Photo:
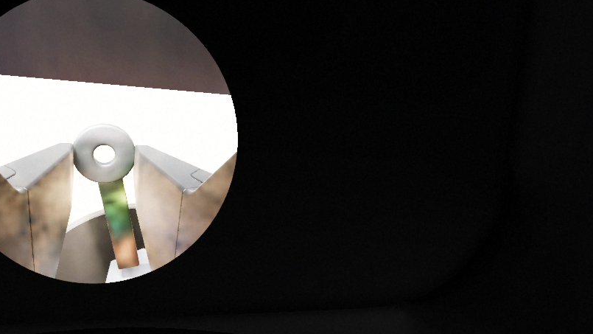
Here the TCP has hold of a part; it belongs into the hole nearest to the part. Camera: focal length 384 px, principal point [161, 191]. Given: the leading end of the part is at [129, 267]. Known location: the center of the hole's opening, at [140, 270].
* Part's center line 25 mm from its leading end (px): [116, 210]
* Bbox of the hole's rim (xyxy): [121, 263, 158, 277]
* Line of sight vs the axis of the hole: 52°
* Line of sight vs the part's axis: 50°
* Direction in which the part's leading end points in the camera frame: [0.13, 0.86, 0.49]
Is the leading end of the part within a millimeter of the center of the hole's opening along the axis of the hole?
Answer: Yes
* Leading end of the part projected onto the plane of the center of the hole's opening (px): [129, 268]
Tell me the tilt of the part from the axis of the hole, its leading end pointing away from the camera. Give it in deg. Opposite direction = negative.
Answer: 3
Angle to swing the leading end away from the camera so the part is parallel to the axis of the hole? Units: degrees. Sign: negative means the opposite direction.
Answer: -3
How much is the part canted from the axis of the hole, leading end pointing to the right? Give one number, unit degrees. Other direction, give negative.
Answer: 1
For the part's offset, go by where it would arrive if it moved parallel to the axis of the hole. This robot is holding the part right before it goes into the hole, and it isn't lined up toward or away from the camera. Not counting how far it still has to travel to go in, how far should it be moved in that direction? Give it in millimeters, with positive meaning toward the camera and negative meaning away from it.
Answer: +2.4 mm
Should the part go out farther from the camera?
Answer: No
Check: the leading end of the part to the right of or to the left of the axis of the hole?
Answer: Left
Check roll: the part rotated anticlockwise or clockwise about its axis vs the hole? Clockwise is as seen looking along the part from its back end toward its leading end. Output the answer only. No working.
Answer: Anticlockwise
